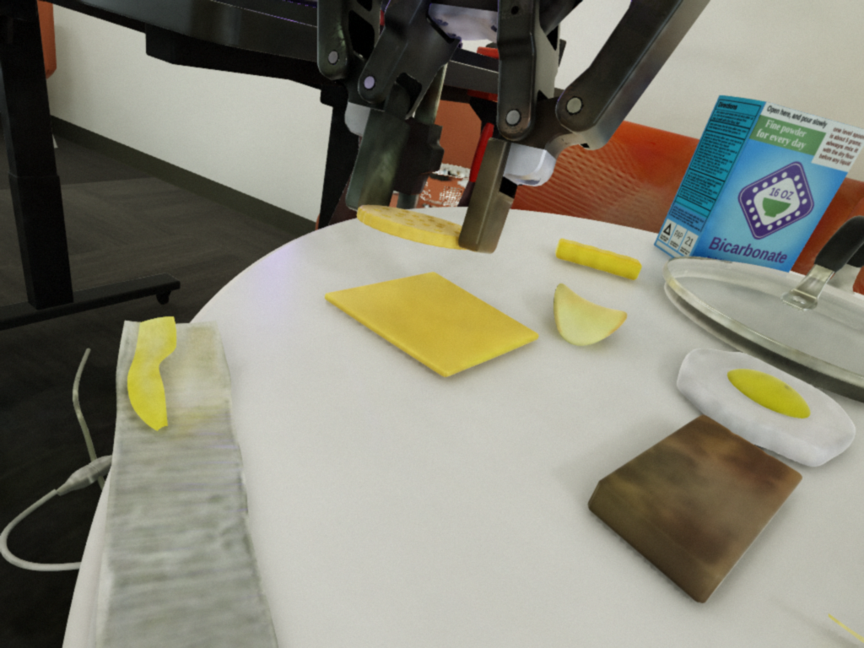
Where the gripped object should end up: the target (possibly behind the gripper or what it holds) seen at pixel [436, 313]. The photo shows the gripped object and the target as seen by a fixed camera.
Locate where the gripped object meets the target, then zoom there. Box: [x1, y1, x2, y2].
[50, 110, 580, 640]
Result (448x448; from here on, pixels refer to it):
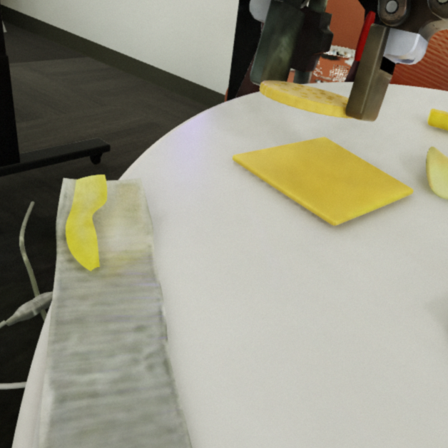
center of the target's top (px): [326, 172]
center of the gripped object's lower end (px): [311, 103]
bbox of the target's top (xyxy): [231, 136, 416, 225]
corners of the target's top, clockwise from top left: [231, 153], [322, 136], [416, 189], [333, 225]
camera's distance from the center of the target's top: 20.9 cm
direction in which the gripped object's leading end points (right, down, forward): [-0.24, 0.92, 0.31]
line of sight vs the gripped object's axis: 81.2°
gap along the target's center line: 3.1 cm
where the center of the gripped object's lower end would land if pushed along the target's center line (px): [297, 163]
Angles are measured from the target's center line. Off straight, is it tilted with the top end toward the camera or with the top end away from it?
Top away
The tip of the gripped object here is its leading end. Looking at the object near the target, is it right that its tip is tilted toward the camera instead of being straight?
Yes
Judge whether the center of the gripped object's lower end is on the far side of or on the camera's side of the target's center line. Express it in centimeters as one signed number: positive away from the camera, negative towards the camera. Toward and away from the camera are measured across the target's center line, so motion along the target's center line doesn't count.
0.2
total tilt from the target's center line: 8.3°
